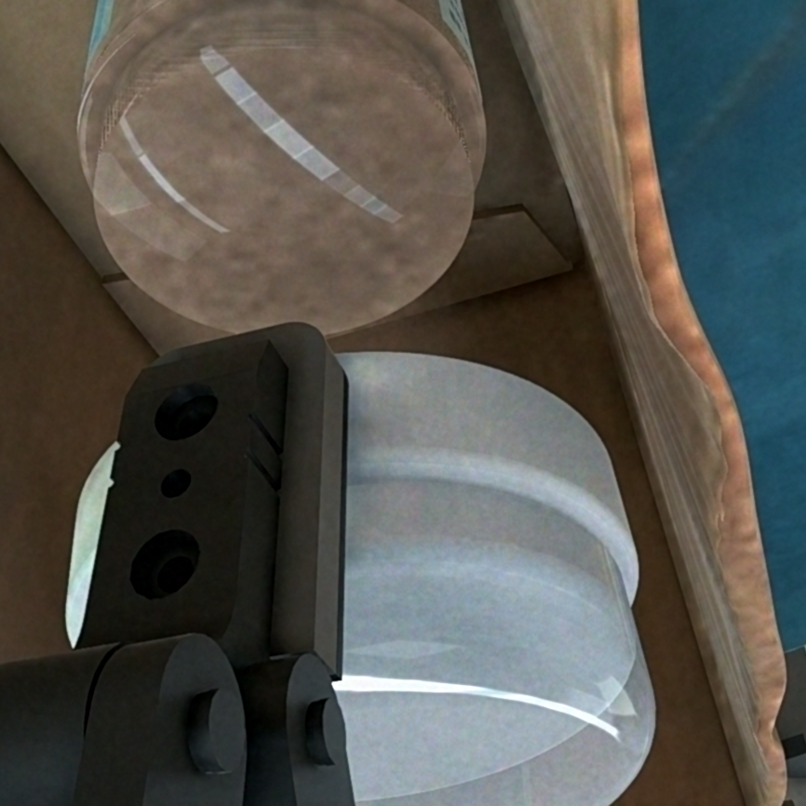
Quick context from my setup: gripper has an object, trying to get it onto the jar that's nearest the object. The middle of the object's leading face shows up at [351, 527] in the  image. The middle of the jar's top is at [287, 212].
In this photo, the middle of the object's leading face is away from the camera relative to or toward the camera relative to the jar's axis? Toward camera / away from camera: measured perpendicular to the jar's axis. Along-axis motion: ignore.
Away

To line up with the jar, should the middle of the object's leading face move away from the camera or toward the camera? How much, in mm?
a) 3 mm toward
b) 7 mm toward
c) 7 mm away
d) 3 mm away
b

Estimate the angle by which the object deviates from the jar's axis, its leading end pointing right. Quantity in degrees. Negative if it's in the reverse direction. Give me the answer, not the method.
-1

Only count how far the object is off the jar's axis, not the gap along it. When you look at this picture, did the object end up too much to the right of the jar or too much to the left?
right

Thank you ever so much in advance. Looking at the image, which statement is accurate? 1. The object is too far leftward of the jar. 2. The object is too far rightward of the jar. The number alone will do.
2
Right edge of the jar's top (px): [475, 206]
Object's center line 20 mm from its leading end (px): [363, 667]
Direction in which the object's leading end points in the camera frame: [-0.11, -0.73, 0.67]
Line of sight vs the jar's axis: 41°
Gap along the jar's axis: 56 mm
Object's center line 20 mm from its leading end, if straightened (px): [360, 667]
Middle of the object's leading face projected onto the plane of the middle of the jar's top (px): [334, 242]
